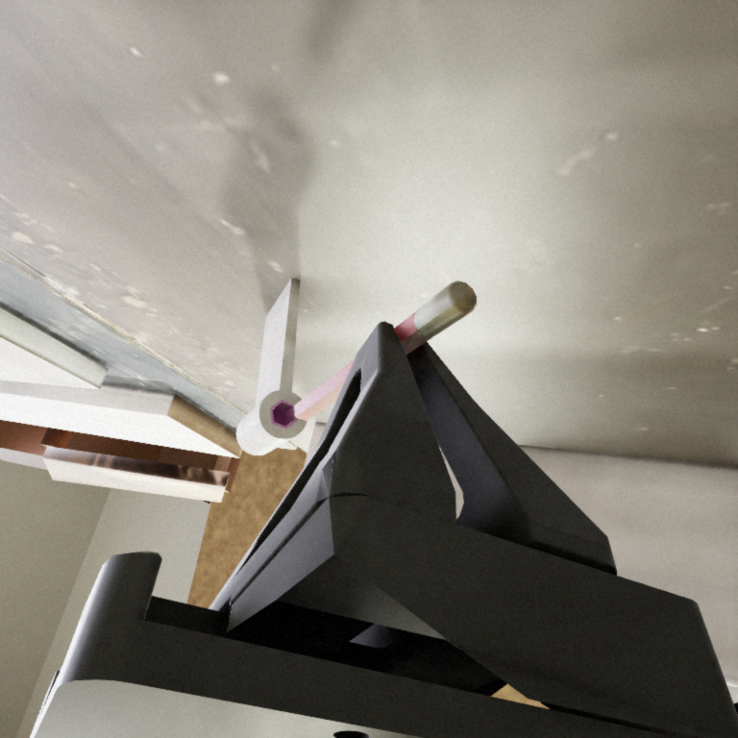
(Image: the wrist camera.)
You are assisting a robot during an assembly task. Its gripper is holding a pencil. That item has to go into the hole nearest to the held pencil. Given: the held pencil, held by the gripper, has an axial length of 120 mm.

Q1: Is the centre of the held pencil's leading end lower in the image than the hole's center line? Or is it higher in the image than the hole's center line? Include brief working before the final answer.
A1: Leading end at (295,416), hole at (283,414)
Gap along the axis ≈ 20.7 mm
Pushed straight in, it lands at (282,425)
Its miss has a component of 11.1 px down in the image
Scale that way ≈ 2.34 px/mm
Offset = 11.1 / 2.34 = 4.7 mm
Answer: lower
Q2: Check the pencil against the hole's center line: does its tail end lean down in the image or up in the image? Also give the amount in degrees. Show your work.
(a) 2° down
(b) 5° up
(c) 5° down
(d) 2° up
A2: Leading end at (295,416)
50 mm back along its center line: (343,381)
If it were straight, that would be at (338,386)
The difference has a component of 5.1 px up in the image
At about 3.06 px/mm, that's 5.1 / 3.06 = 1.7 mm
Its tail end leans asin(1.7 / 50) = 2° that way, so its leading end points down in the image
Answer: d
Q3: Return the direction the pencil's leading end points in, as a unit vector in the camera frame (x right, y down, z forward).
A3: [-0.41, 0.29, 0.87]
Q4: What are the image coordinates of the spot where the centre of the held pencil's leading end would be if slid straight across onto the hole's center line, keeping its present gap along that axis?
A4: (296,404)
